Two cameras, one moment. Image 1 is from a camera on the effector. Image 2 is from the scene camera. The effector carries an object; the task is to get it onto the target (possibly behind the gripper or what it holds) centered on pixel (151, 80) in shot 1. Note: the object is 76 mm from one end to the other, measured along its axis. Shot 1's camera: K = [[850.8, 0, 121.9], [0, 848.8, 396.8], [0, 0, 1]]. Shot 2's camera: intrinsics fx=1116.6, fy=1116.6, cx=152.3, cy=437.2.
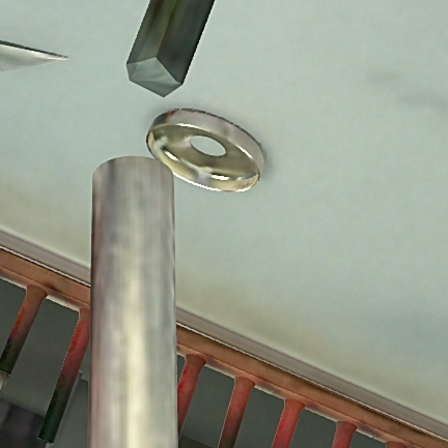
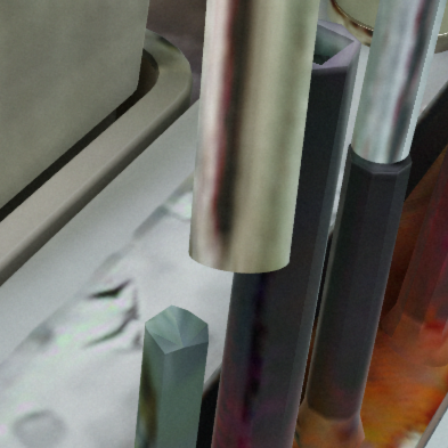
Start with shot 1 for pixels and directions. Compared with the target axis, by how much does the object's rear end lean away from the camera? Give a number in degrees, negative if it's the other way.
-11

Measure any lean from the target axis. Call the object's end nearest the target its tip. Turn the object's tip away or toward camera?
toward

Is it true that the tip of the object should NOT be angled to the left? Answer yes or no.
yes

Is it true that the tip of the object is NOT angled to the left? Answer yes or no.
no

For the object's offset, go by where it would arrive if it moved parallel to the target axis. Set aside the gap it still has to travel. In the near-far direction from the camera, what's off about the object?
It's too far from the camera.
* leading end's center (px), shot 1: (133, 179)
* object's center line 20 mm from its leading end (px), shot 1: (132, 300)
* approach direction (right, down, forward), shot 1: [0.36, -0.92, 0.17]
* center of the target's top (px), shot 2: (177, 326)
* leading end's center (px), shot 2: (238, 255)
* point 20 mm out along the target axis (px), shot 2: (190, 204)
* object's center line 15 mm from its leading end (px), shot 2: (250, 132)
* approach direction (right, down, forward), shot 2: [-0.06, 0.64, 0.77]
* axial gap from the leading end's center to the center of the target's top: 13 mm
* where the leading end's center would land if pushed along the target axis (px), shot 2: (227, 329)
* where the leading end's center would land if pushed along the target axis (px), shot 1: (162, 106)
